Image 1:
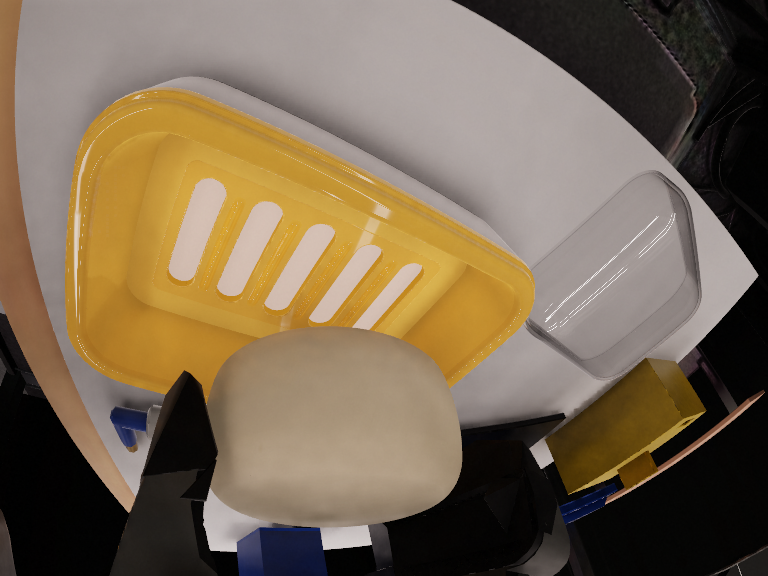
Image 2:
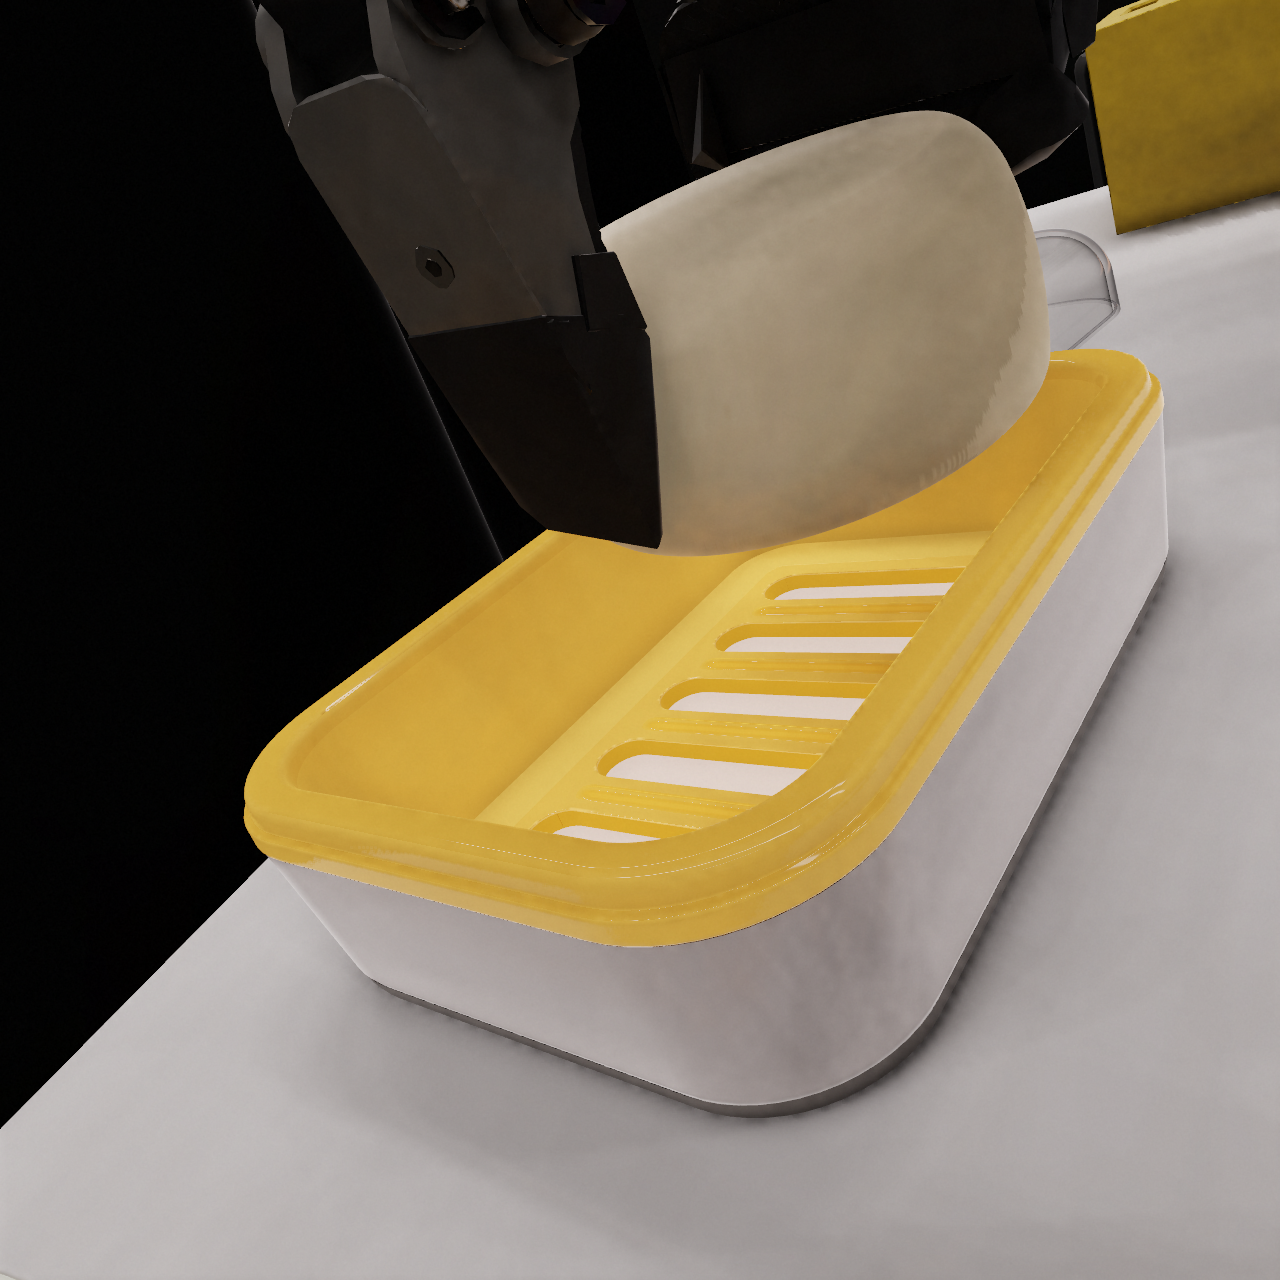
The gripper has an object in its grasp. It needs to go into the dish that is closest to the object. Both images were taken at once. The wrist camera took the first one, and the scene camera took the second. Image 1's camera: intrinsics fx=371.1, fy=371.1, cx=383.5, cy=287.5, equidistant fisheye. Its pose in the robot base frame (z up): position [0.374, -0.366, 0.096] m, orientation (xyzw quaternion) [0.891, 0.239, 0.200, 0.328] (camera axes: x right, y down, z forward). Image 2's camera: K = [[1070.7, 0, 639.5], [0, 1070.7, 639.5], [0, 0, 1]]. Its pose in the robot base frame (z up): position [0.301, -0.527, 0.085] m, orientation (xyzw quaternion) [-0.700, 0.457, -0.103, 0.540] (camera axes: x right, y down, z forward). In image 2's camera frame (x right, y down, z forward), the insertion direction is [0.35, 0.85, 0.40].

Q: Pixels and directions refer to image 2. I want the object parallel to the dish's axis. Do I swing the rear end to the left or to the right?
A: Right
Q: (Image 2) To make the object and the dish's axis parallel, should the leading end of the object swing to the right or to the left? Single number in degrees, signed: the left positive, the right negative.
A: +2
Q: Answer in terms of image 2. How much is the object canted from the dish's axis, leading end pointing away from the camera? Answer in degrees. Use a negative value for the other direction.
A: +6
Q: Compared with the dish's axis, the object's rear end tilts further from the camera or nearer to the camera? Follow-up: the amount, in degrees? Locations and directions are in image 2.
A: Nearer, 6 degrees
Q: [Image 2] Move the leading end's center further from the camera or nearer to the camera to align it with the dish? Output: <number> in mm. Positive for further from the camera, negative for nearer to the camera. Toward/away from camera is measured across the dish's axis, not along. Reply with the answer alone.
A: -5
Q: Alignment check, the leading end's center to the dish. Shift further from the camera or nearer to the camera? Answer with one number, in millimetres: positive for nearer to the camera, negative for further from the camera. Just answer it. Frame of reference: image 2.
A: +5
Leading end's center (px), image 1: (330, 396)
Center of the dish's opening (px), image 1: (299, 339)
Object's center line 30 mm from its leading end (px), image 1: (333, 496)
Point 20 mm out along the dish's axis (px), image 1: (304, 404)
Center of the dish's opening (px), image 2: (716, 544)
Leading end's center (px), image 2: (806, 436)
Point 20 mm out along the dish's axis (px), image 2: (668, 412)
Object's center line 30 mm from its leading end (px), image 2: (735, 225)
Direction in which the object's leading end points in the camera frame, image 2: [0.37, 0.80, 0.48]
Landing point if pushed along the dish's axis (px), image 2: (824, 494)
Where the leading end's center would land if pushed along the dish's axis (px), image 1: (326, 370)
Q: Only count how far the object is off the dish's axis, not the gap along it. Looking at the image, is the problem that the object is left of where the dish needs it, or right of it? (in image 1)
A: It's right of it.
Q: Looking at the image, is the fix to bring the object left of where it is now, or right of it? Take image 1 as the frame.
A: The fix is to bring it left.
